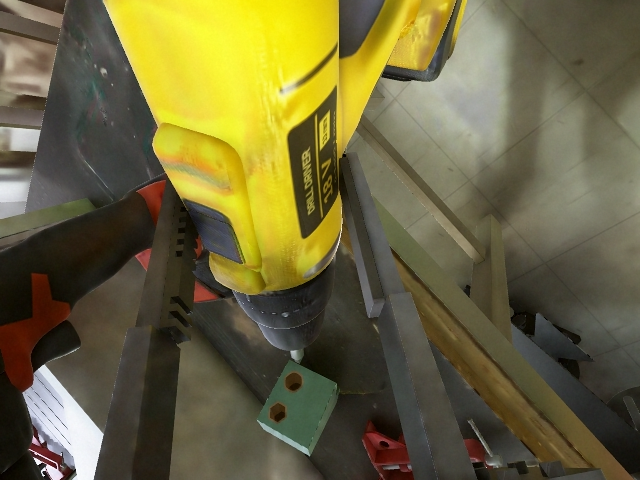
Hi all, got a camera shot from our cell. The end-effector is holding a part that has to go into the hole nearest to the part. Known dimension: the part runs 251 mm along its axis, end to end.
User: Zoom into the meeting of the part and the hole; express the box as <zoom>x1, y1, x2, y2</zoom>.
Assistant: <zoom>260, 310, 360, 410</zoom>
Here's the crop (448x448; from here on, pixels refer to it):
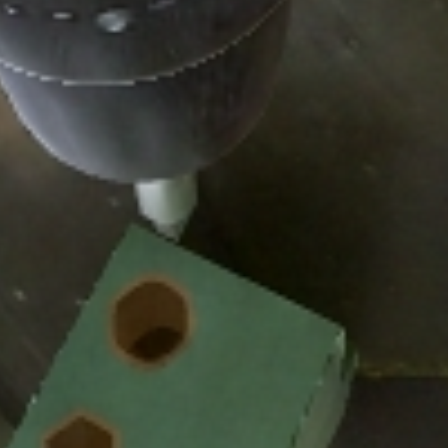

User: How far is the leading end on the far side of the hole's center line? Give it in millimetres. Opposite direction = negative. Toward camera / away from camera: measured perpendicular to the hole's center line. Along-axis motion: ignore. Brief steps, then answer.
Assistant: Leading end at (175, 235), hole at (150, 320)
Gap along the axis ≈ 26.8 mm
Pushed straight in, it lands at (184, 285)
Its miss has a component of 25.6 px to the far side
Scale that way ≈ 5.54 px/mm
Offset = 25.6 / 5.54 = 4.6 mm
=> 4.6

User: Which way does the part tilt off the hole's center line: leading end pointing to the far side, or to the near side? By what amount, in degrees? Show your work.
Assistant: If it were straight, the part would be seen about 19° from end-on
It's seen about 19° from end-on
Its rear end leans 19 - 19 = 0°
=> 0 degrees

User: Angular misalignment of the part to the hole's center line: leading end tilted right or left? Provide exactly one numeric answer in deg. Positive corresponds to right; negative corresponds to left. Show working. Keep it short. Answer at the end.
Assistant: Leading end at (175, 235)
50 mm back along its center line: (151, 117)
If it were straight, that would be at (154, 118)
The difference has a component of 2.6 px left
At about 6.89 px/mm, that's 2.6 / 6.89 = 0.4 mm
Its rear end leans asin(0.4 / 50) = 0° that way
=> 0

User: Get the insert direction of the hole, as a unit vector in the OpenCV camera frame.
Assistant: [0.01, 0.63, 0.78]

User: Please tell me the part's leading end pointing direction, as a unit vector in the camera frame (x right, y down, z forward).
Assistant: [0.02, 0.63, 0.78]
